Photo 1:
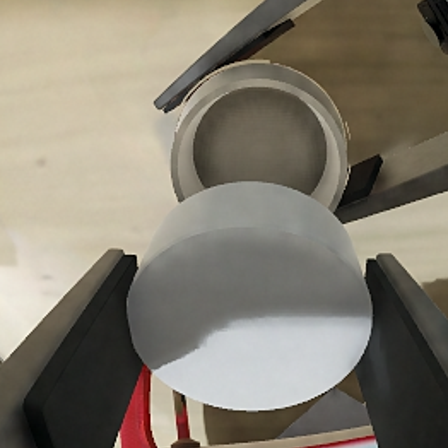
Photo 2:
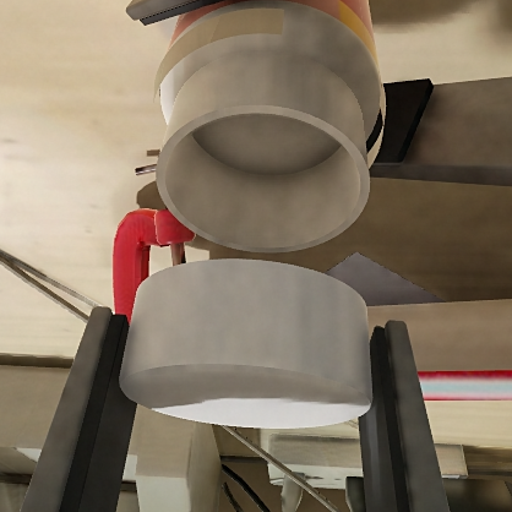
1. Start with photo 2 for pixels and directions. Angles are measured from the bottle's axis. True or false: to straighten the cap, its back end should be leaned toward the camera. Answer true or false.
true
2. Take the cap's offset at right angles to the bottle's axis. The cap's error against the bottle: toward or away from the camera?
Away
